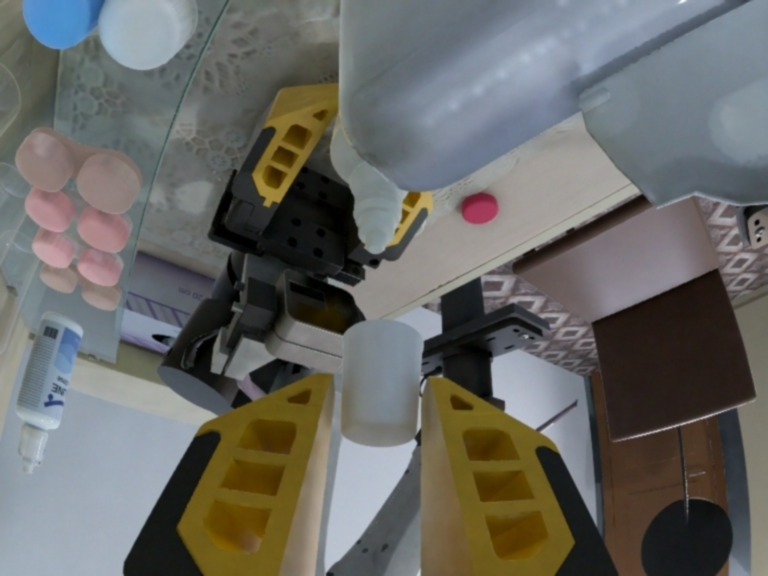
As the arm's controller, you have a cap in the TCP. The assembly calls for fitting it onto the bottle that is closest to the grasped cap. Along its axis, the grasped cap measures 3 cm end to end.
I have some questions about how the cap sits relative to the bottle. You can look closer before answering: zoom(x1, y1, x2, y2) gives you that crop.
zoom(210, 190, 500, 480)
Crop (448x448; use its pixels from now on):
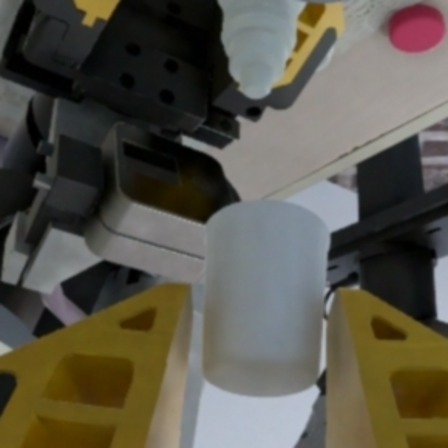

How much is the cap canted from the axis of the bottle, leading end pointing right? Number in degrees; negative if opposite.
1

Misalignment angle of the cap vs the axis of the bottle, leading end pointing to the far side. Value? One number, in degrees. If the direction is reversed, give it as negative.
12

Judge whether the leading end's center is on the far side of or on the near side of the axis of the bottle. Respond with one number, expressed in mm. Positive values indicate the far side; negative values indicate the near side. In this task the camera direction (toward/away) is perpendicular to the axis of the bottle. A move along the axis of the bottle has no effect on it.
0.4

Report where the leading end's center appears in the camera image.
(266, 236)

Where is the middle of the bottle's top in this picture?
(255, 92)

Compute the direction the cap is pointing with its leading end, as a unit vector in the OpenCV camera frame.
[0.04, -0.75, 0.66]

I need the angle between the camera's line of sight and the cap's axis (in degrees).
56°

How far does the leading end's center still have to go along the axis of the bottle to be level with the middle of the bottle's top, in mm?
33.9 mm

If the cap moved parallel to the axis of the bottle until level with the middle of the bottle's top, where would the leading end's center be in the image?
(271, 94)

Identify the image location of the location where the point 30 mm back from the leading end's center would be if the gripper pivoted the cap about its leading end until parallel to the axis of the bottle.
(261, 388)

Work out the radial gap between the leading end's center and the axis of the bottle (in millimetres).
3.7 mm
